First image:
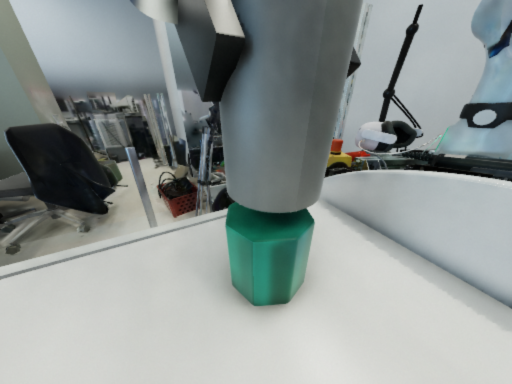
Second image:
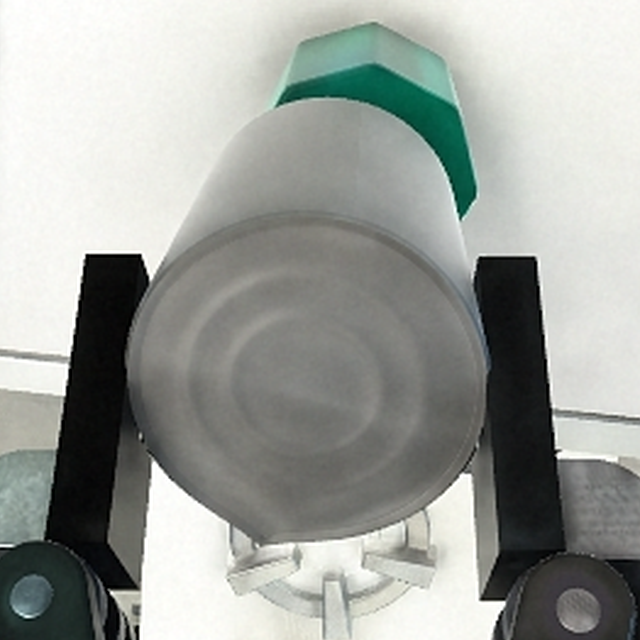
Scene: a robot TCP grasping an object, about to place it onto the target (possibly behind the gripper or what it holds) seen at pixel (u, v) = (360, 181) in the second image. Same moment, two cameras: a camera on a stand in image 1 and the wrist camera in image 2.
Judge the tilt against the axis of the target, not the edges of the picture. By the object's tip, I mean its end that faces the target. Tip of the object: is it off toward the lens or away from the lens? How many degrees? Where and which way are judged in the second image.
Away from the lens, 1.6°
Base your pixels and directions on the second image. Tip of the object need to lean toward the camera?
Yes
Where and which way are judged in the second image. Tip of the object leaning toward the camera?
No
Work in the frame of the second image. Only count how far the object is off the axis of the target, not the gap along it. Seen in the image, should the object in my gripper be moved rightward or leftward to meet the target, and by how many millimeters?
Rightward, 5.1 mm
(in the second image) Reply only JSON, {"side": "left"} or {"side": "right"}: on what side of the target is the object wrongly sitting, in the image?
{"side": "left"}
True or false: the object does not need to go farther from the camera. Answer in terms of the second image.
True
